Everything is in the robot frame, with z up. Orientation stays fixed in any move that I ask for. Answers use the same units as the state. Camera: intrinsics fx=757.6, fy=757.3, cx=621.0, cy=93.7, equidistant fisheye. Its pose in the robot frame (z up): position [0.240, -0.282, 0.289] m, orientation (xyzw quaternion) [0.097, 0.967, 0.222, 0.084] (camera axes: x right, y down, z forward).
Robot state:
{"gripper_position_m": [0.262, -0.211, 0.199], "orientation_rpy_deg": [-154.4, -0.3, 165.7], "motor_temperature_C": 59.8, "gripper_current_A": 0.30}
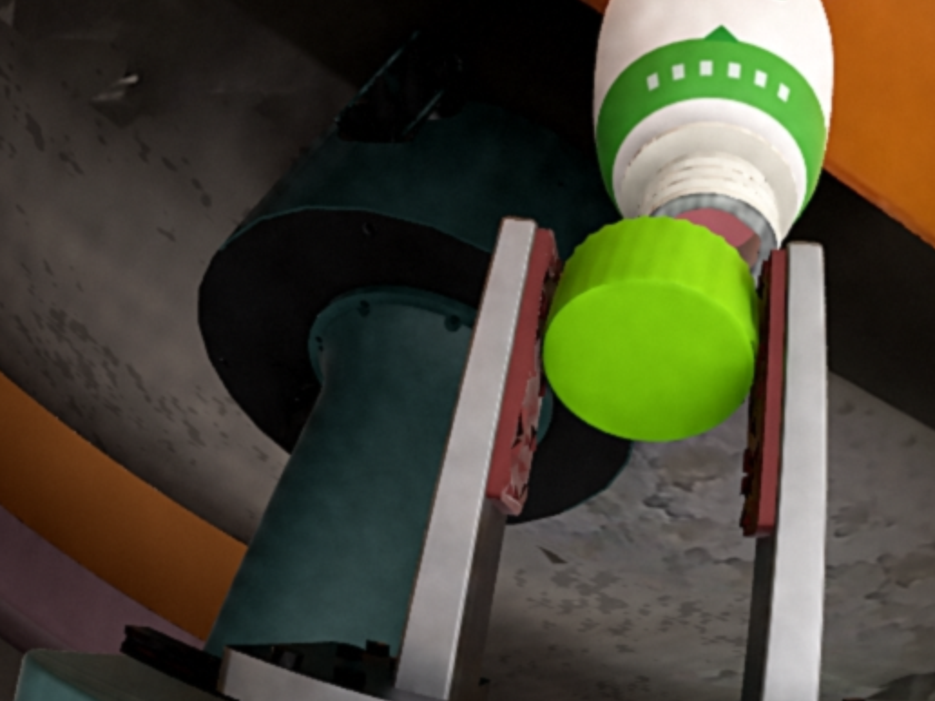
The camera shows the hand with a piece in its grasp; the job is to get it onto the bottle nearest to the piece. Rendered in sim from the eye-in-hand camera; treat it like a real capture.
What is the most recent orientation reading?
[-154.4, -0.3, 165.7]

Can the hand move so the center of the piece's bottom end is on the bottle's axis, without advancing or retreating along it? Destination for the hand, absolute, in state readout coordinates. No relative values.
[0.255, -0.207, 0.199]
